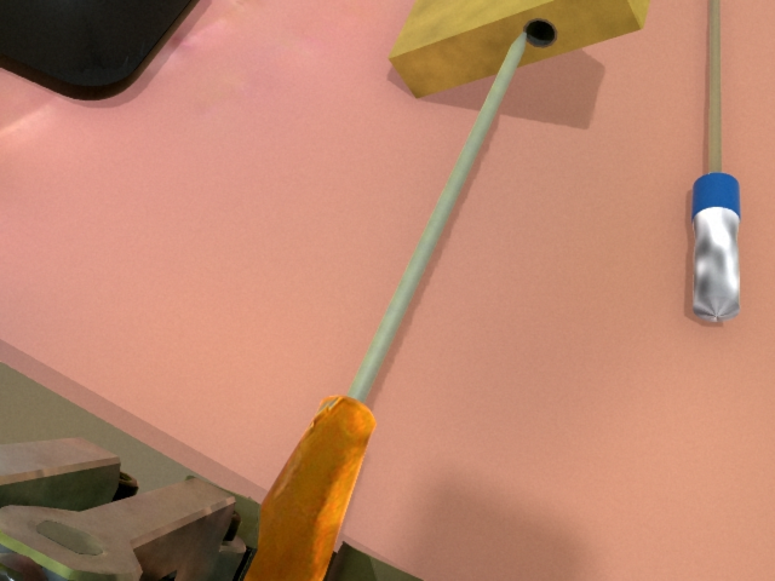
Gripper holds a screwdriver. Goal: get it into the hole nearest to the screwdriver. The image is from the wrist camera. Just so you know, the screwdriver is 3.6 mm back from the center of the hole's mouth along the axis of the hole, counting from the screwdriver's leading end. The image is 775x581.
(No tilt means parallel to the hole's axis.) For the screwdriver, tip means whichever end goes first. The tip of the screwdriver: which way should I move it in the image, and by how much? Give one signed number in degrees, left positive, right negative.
3°
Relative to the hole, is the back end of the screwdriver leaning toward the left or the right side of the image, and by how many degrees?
Toward the left side, 3 degrees
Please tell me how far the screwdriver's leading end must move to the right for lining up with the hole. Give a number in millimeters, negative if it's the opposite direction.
4.5
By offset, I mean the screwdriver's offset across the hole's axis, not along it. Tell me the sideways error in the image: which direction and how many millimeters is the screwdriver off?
Left, 4.5 mm
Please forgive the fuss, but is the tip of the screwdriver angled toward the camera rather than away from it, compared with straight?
No
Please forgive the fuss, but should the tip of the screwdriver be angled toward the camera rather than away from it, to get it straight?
Yes
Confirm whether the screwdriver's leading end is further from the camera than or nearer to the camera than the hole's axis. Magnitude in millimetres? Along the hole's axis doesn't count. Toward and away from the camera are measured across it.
0.6 mm nearer
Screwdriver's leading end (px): (524, 34)
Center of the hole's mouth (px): (540, 33)
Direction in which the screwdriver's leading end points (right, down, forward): [0.36, -0.75, 0.56]
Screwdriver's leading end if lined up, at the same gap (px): (537, 40)
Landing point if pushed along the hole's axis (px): (526, 27)
